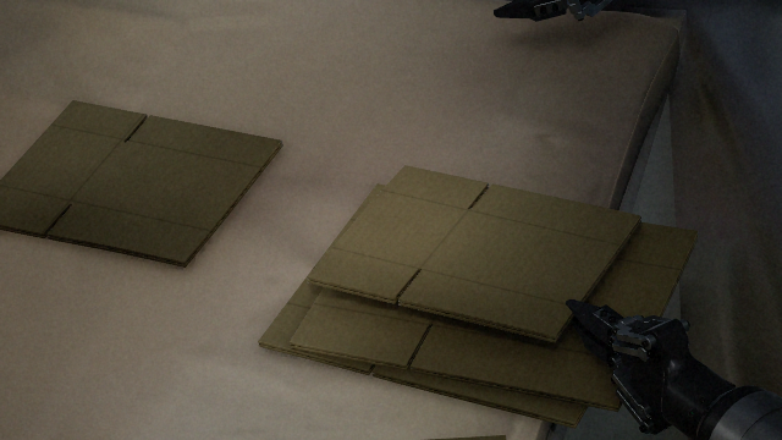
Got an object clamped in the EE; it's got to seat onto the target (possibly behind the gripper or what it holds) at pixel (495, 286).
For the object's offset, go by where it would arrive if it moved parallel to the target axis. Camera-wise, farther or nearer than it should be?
Farther
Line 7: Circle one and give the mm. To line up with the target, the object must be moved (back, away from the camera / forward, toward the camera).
Forward, toward the camera, 14 mm
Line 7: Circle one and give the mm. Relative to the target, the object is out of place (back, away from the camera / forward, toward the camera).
Back, away from the camera, 14 mm
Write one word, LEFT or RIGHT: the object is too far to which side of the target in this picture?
LEFT
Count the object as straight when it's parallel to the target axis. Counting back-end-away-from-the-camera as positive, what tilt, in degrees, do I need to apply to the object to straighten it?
-5 degrees
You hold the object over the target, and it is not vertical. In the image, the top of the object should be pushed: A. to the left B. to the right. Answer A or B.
A
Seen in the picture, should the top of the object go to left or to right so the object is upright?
left
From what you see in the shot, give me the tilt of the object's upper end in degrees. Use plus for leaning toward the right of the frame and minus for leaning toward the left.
4°
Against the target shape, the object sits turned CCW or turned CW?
CW
